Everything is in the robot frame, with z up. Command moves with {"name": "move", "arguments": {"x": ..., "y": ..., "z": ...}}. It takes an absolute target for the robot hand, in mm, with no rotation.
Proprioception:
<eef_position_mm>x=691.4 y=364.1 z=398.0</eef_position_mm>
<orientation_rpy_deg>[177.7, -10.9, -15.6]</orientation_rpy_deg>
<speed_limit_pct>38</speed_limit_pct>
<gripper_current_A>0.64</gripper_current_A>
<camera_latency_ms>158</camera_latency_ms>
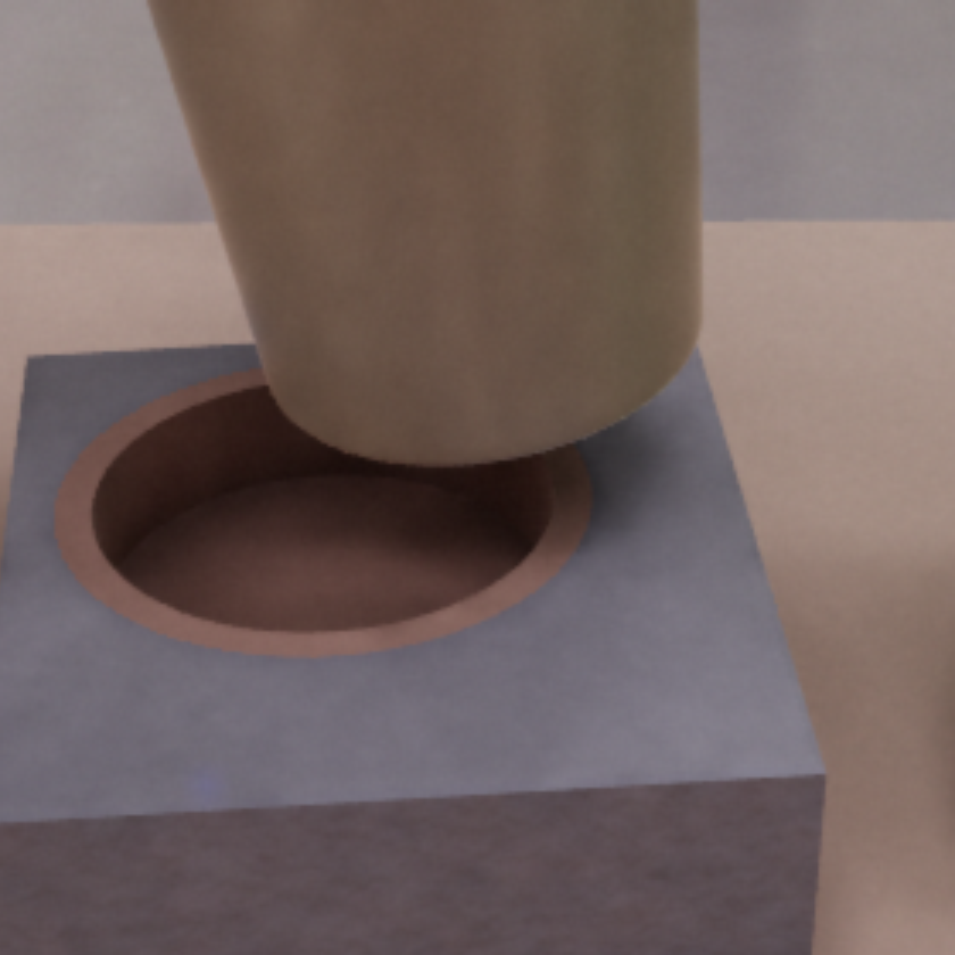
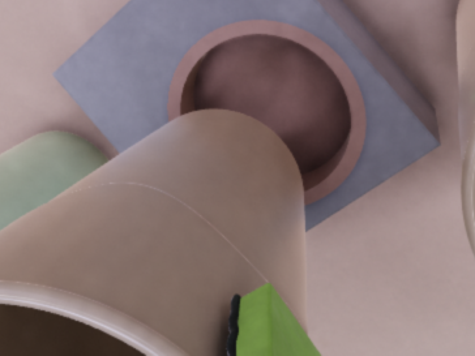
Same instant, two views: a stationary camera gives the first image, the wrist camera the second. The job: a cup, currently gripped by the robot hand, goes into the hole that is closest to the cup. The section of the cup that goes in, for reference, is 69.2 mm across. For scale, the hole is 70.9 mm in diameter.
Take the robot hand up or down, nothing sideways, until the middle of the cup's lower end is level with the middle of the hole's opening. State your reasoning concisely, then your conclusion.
Now at x=691.4 y=364.1 z=398.0
Move by x=0.0 y=0.0 z=-19.9
x: 691.4 + 0.0 = 691.4
y: 364.1 + 0.0 = 364.1
z: 398.0 - 19.9 = 378.1
Answer: {"name": "move", "arguments": {"x": 691.4, "y": 364.1, "z": 378.1}}
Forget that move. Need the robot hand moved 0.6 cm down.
{"name": "move", "arguments": {"x": 691.4, "y": 364.1, "z": 392.0}}
